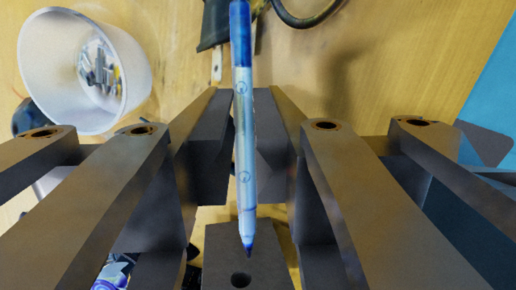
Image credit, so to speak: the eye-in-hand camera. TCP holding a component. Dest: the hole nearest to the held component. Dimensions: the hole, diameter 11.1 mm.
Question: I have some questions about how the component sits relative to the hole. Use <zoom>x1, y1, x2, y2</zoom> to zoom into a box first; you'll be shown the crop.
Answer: <zoom>170, 160, 300, 290</zoom>
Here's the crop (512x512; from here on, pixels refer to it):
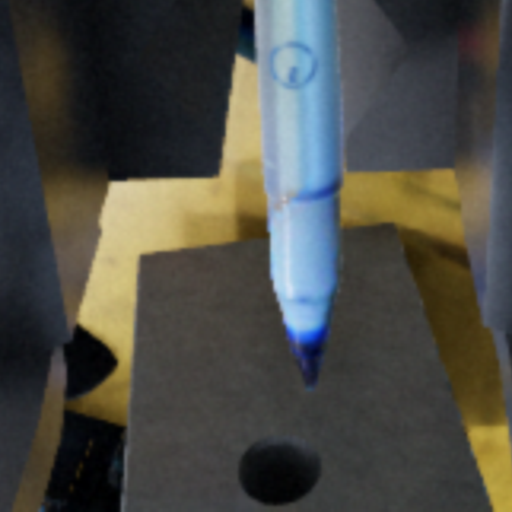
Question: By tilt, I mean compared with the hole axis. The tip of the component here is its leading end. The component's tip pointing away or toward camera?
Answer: toward
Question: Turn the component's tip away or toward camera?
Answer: away
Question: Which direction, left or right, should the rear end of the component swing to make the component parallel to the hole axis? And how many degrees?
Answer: Left, 1.3°
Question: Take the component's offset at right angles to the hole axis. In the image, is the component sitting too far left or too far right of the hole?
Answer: Right
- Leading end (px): (311, 390)
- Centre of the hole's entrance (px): (279, 468)
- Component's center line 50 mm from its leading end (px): (298, 18)
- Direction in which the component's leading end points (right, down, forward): [0.03, 0.99, 0.15]
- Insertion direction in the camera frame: [0.03, 0.94, 0.34]
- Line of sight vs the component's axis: 56.4°
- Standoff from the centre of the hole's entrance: 12.0 mm
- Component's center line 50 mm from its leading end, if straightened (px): (292, 45)
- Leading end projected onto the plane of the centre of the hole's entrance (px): (314, 460)
